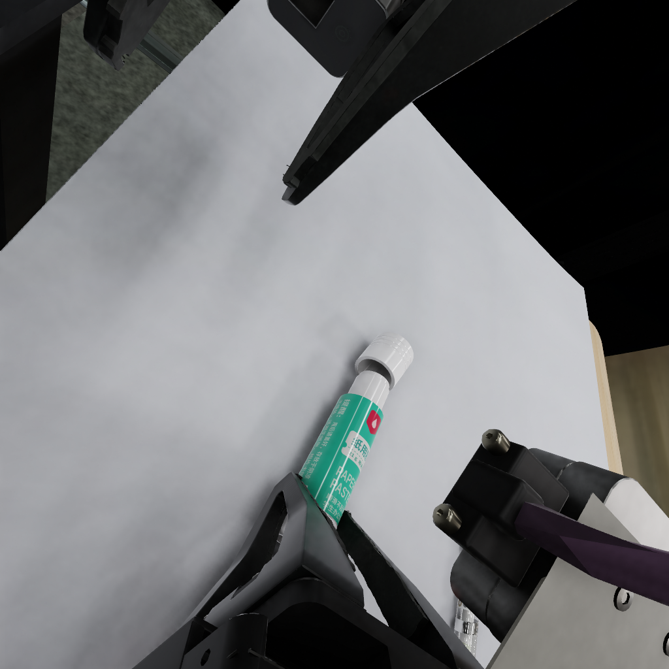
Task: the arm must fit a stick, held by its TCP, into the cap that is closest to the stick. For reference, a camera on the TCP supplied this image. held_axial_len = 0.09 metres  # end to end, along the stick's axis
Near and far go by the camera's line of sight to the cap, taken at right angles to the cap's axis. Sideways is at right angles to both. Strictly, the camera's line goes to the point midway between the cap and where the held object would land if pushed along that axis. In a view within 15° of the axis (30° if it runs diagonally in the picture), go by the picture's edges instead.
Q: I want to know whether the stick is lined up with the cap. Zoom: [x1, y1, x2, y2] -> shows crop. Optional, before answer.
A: [270, 330, 440, 500]
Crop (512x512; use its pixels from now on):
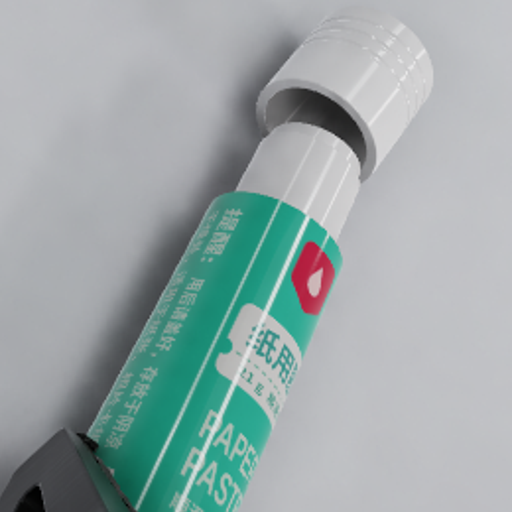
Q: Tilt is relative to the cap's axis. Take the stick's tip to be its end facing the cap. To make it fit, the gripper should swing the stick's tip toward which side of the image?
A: Right
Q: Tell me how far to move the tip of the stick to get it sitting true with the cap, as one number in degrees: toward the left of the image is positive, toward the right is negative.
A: -10°
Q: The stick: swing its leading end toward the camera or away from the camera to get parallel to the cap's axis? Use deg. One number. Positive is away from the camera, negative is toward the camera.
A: +5
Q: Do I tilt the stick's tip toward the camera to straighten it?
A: No.
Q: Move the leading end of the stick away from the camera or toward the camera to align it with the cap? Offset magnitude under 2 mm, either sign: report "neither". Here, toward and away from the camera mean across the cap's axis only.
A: neither
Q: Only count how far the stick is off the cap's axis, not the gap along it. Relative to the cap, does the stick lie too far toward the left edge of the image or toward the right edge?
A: It lies too far toward the right edge.
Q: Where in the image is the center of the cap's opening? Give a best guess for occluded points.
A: x=314, y=134
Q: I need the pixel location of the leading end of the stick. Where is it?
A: x=314, y=155
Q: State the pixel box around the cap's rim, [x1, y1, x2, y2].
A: [265, 88, 365, 179]
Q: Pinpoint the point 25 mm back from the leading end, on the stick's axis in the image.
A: x=261, y=266
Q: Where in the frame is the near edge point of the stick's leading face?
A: x=333, y=133
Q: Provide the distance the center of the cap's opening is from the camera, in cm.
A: 21.6 cm
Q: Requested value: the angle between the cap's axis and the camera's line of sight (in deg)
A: 50
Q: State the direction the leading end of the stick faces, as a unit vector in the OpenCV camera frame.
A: [0.42, -0.67, 0.61]
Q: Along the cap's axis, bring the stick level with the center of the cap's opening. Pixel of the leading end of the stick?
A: x=323, y=143
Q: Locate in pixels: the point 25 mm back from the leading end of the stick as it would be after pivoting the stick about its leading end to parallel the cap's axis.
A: x=244, y=246
